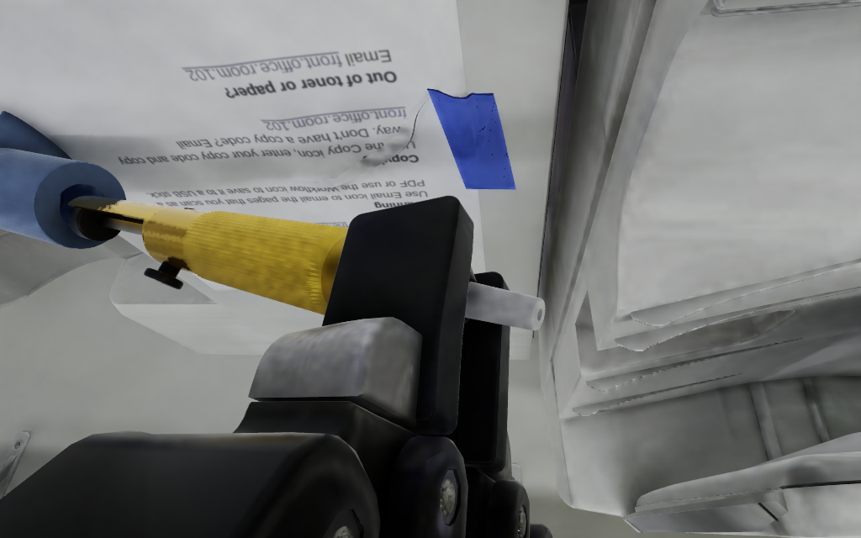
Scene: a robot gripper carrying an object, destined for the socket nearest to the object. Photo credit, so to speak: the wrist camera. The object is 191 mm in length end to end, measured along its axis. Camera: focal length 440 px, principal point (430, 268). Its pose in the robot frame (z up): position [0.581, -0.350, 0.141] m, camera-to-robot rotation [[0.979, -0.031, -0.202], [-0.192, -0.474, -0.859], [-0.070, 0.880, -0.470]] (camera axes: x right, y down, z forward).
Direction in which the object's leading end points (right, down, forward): [-0.82, -0.15, 0.56]

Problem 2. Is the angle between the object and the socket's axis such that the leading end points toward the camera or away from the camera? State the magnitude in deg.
Away, 16°
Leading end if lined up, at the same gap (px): (94, 208)
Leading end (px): (91, 216)
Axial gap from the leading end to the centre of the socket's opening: 6 mm

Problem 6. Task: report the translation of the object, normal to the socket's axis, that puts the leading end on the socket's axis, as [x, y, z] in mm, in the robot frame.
[0.9, 1.0, -3.1]

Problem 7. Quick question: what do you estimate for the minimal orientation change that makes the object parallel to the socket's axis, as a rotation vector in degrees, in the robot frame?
[4, 5, -14]
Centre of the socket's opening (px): (84, 206)

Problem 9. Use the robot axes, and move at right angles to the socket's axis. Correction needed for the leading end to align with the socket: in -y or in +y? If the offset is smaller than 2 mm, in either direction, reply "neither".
neither

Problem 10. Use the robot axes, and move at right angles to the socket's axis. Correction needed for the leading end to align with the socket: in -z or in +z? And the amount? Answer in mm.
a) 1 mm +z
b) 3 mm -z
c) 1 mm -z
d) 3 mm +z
b
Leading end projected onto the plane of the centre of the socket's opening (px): (81, 214)
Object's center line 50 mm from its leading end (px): (148, 228)

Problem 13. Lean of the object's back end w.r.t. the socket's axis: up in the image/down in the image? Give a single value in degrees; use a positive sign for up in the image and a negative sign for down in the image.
+1
